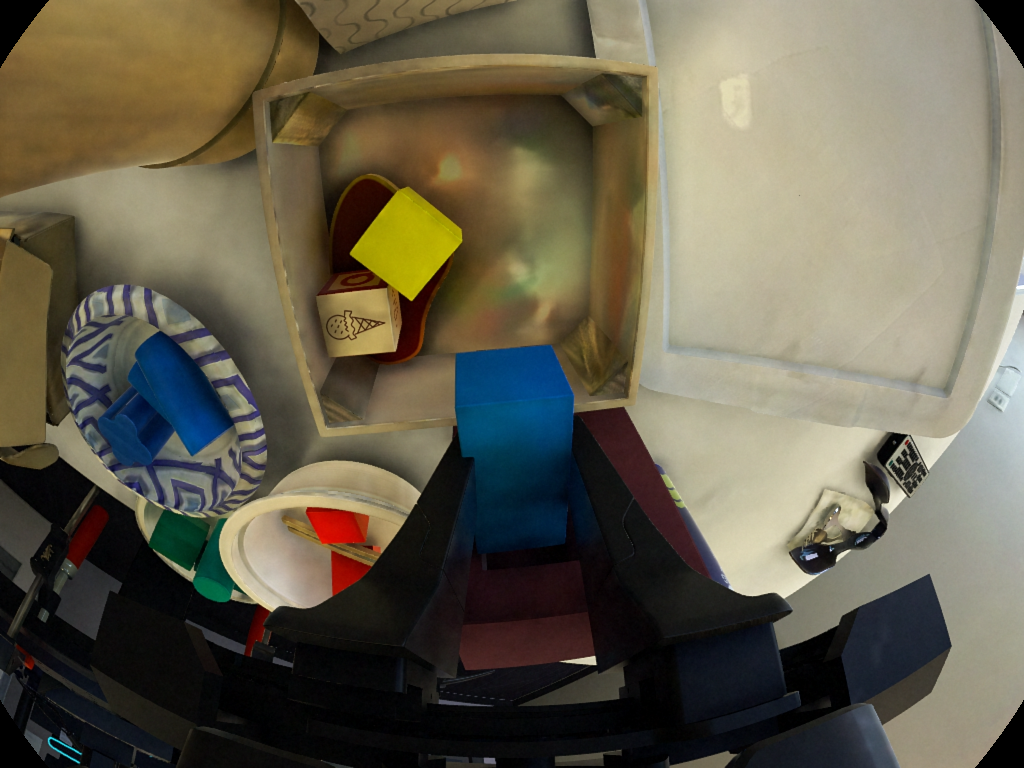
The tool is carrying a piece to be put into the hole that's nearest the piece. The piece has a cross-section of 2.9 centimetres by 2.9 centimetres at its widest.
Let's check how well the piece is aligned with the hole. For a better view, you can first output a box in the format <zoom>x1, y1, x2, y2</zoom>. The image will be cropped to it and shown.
<zoom>380, 320, 680, 620</zoom>
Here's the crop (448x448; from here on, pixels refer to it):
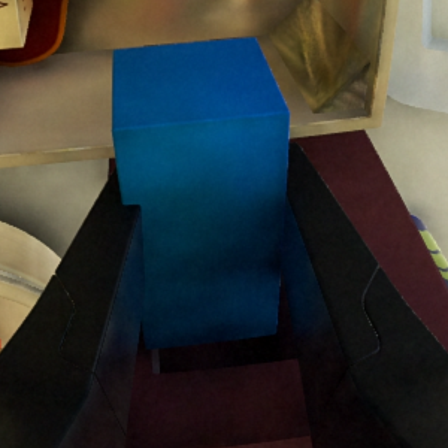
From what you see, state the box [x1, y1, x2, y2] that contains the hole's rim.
[147, 251, 306, 374]
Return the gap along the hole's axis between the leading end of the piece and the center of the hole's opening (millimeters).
2.7 mm
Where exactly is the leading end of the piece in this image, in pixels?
[203, 295]
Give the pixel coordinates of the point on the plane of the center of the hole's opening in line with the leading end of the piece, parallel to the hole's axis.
[204, 302]
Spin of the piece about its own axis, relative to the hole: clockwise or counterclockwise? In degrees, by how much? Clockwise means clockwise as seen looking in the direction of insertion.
Counterclockwise, 1 deg
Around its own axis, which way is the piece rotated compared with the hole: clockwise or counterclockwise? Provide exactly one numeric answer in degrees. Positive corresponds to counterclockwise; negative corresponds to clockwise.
1
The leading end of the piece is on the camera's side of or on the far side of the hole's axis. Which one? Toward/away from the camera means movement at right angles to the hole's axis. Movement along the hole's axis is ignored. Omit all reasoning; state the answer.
Far side
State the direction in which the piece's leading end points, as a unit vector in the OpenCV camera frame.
[0.04, 0.86, 0.51]
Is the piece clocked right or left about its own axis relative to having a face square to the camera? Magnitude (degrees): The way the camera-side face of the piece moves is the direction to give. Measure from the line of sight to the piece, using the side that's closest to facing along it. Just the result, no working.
Right, 5 deg
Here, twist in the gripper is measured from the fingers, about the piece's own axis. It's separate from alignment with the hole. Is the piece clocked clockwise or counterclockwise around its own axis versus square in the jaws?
Counterclockwise
